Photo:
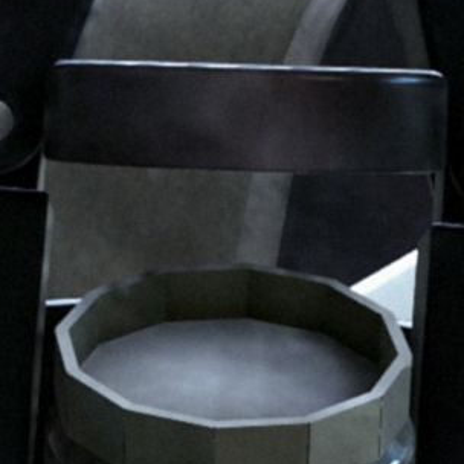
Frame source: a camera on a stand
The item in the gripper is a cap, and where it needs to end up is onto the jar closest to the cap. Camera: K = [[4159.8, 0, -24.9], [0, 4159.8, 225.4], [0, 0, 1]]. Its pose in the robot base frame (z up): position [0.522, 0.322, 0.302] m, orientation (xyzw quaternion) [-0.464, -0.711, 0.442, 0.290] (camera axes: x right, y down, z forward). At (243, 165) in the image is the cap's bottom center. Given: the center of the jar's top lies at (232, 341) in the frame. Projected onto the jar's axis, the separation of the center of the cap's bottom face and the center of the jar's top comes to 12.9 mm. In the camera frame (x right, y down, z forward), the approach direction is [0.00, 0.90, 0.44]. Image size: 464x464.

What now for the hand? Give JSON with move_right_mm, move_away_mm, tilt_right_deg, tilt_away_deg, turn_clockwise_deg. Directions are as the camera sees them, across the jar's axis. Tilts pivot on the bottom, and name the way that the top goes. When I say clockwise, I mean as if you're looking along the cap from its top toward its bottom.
{"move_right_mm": -0.6, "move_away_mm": -17.8, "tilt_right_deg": 0, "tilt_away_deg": -23, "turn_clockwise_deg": 0}
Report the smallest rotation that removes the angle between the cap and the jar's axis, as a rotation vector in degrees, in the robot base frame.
[-8, 22, 0]
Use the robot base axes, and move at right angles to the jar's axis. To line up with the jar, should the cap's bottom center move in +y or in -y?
+y
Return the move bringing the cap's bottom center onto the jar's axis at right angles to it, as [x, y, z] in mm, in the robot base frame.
[16.9, 5.4, 0.0]
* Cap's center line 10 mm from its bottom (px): (246, 75)
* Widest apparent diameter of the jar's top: 353 px
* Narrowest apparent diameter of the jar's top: 164 px
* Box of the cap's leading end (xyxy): [44, 156, 444, 174]
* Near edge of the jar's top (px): (229, 427)
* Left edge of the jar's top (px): (54, 335)
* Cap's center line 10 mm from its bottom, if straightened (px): (246, 83)
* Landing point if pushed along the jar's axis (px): (240, 268)
